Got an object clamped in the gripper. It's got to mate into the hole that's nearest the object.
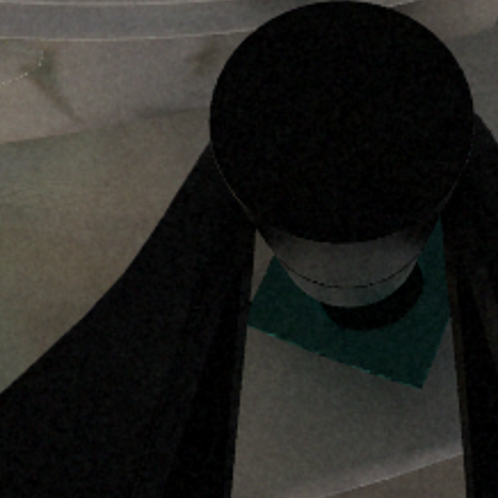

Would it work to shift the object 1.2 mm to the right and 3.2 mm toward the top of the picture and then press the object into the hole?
Not yet. That move goes the wrong way. Swing the object's top 3.9° to the left, pivoting on its leading end. Shift the object 1.2 mm to the right and 3.2 mm toward the bottom of the picture. Then push it straight in.
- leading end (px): (349, 243)
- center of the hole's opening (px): (362, 272)
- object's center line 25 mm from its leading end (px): (347, 217)
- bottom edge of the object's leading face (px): (349, 307)
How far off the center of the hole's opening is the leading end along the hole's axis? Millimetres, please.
Can't tell exactly when looking along the axis: probably 14 to 31 mm. A look from the side would settle it.
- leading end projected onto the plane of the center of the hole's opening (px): (356, 257)
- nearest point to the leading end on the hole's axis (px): (356, 259)
